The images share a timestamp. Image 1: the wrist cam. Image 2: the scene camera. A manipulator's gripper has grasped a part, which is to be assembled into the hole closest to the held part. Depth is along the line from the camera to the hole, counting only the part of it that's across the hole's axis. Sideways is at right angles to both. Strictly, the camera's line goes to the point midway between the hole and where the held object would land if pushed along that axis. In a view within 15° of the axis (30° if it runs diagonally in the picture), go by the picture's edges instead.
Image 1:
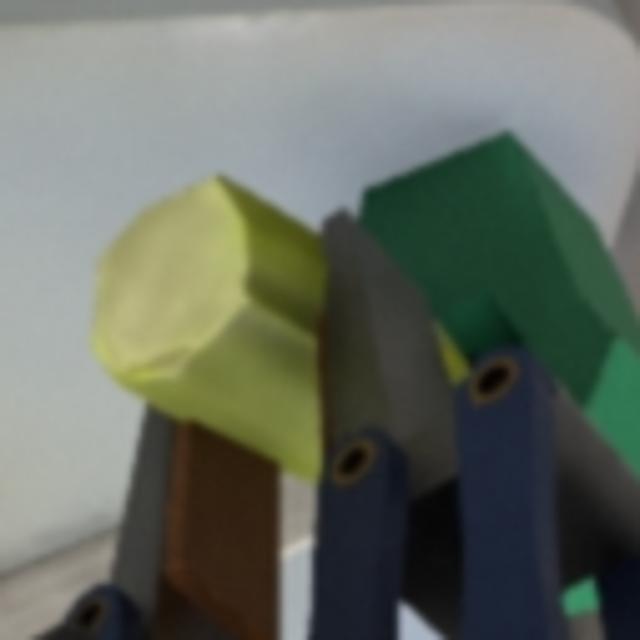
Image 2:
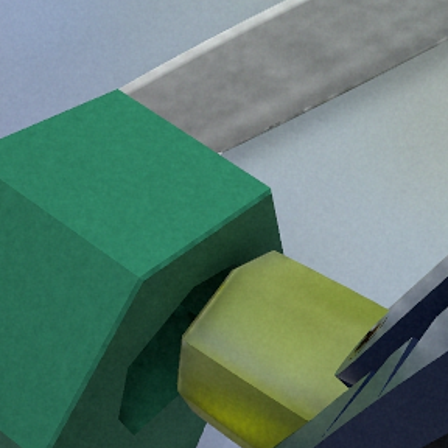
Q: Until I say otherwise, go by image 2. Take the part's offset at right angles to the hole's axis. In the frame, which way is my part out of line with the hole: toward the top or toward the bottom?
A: top

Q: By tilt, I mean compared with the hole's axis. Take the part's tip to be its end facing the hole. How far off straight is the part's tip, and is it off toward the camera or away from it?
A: 6°, away from the camera

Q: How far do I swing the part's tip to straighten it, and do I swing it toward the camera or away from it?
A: 6°, toward the camera

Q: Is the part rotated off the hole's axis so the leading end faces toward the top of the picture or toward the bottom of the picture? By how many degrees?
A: 2° down
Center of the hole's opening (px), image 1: (442, 391)
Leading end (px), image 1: (401, 417)
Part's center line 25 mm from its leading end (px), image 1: (320, 367)
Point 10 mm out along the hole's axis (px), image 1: (410, 366)
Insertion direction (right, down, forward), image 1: [0.59, 0.49, 0.64]
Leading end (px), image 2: (229, 325)
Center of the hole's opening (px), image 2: (184, 346)
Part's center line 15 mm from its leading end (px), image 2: (296, 368)
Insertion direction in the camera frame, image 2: [-0.82, -0.53, 0.22]
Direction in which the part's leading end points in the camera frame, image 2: [-0.83, -0.47, 0.31]
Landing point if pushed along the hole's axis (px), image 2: (209, 311)
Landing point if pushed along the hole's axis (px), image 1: (415, 428)

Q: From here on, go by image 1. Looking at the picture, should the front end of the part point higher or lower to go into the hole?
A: lower

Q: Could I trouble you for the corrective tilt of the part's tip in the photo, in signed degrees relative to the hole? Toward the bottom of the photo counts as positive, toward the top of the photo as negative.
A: +3°
